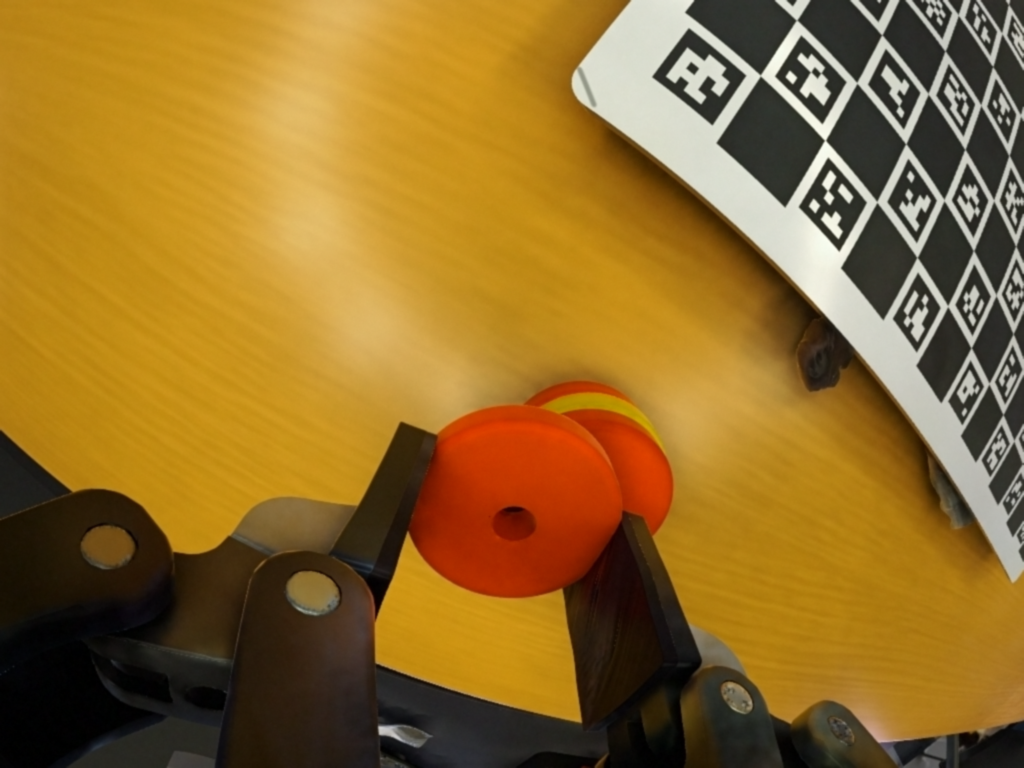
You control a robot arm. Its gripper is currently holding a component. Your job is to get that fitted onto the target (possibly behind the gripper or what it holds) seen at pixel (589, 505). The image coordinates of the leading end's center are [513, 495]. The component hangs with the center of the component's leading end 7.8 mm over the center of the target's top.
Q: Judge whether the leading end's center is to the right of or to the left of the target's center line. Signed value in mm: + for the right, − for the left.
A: -14.6

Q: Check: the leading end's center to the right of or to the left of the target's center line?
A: Left

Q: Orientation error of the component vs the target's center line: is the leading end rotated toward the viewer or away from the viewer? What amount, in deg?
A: Away, 0.7°

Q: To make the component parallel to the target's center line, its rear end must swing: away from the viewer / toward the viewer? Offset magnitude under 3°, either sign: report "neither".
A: neither

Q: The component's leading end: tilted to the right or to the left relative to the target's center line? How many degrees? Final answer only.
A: Left, 0.3°

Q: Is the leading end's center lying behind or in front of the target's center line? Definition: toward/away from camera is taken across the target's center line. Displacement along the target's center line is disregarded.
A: In front
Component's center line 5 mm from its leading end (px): [513, 510]
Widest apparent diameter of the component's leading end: 201 px
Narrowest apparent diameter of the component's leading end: 168 px
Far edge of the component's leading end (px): [527, 570]
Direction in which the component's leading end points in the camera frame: [-0.01, -0.34, 0.94]
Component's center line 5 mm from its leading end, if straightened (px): [513, 511]
